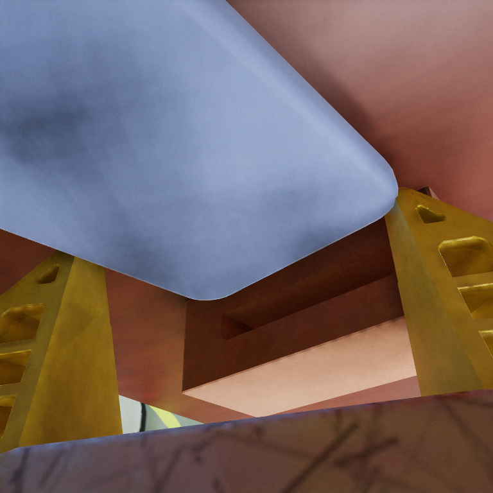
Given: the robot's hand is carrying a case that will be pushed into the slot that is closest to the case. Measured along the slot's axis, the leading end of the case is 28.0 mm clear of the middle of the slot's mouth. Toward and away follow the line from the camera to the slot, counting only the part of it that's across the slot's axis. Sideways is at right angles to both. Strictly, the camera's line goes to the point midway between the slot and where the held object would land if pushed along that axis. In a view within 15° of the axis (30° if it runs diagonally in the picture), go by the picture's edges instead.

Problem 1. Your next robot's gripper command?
Tilt the case's rear end 4.1 degrees toward the top of the picture and 3.4 degrees to the far side, pivoting on its leading end. Move the case 12.3 mm toward the bottom of the picture and 14.5 mm to the far side. Then guide it straight in.
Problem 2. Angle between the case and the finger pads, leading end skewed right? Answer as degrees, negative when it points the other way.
32.0
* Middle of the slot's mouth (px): [298, 296]
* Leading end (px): [296, 249]
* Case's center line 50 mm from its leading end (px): [167, 174]
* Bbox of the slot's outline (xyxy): [221, 240, 399, 342]
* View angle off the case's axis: 42.2 degrees
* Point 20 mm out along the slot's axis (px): [263, 274]
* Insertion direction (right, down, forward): [0.65, 0.42, 0.63]
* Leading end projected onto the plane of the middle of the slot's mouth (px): [345, 284]
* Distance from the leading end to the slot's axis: 19.0 mm
